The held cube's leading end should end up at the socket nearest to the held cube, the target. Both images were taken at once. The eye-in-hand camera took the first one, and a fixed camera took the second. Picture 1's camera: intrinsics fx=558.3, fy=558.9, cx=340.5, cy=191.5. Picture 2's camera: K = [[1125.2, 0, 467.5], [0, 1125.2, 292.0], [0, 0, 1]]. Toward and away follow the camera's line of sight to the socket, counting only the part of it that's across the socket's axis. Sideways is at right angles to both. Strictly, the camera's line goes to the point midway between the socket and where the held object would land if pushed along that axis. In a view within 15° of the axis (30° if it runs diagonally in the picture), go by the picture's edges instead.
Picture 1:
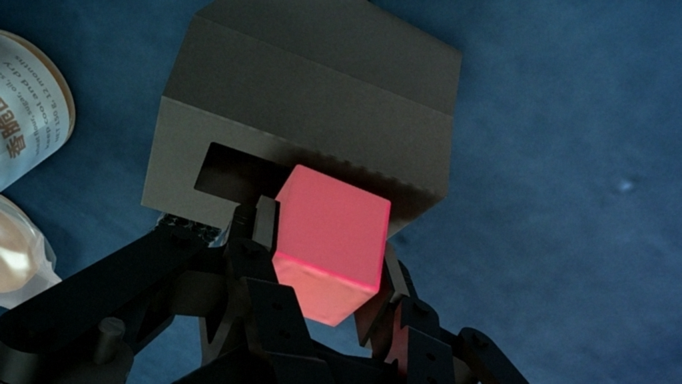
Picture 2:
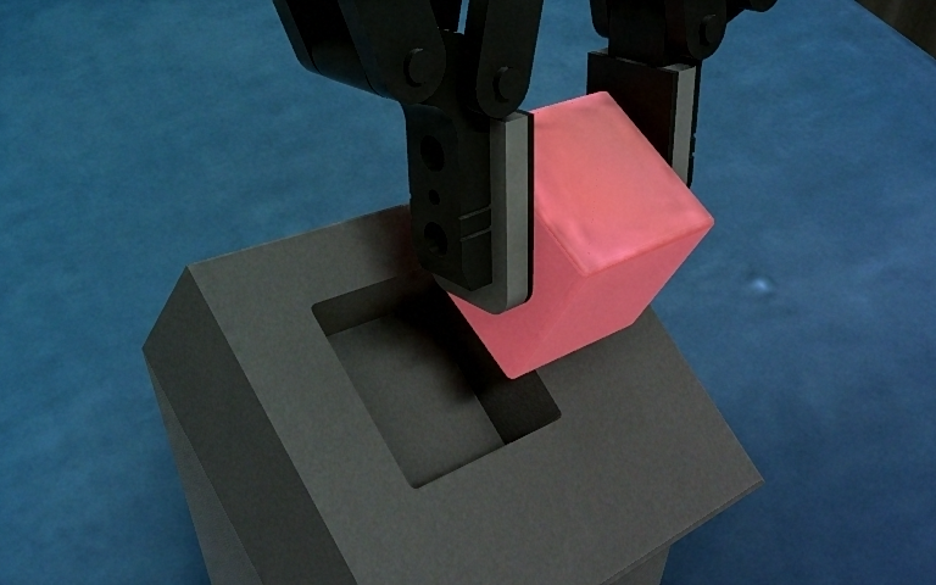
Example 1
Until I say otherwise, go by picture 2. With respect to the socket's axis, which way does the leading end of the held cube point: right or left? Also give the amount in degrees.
8 deg right

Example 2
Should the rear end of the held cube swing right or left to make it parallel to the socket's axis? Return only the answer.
right

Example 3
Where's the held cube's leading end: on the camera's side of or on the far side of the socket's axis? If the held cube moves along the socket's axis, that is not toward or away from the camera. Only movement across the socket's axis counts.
far side

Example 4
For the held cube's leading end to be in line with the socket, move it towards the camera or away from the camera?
towards

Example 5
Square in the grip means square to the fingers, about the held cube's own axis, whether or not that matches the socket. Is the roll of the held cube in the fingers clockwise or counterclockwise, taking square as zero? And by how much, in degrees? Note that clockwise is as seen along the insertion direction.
1 deg clockwise

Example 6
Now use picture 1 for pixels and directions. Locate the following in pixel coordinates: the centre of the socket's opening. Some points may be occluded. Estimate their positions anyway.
(254, 184)

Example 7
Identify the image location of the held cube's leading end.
(326, 206)

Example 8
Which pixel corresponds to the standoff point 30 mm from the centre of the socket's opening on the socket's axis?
(234, 259)

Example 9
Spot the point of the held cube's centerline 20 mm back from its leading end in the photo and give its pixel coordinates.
(315, 253)

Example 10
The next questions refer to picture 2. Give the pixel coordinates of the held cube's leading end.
(523, 285)

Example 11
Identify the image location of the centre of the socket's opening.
(440, 363)

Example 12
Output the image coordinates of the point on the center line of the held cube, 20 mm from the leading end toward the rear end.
(562, 226)

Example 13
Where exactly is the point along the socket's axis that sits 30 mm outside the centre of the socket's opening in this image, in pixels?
(515, 287)

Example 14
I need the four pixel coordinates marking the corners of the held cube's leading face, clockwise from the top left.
(410, 244), (537, 201), (633, 325), (508, 382)

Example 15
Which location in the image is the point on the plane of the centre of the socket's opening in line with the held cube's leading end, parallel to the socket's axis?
(515, 294)

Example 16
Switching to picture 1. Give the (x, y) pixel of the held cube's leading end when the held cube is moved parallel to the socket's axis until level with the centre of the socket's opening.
(327, 197)

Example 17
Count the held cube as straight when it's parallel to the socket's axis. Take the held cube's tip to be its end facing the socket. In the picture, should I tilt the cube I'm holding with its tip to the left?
Yes

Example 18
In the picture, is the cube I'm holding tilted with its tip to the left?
No
